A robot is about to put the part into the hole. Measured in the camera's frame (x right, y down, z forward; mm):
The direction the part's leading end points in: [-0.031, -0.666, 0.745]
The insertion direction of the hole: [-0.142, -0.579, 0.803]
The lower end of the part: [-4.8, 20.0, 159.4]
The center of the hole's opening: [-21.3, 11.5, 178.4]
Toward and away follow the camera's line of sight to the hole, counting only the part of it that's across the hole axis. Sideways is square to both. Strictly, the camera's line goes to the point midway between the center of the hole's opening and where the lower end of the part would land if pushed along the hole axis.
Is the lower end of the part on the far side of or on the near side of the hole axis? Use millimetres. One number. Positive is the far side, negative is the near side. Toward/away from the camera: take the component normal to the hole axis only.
-3.6
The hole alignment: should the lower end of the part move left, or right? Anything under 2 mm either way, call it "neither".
left
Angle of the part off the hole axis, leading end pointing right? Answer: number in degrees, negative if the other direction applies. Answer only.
7
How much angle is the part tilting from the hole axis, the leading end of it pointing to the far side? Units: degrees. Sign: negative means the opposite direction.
-6
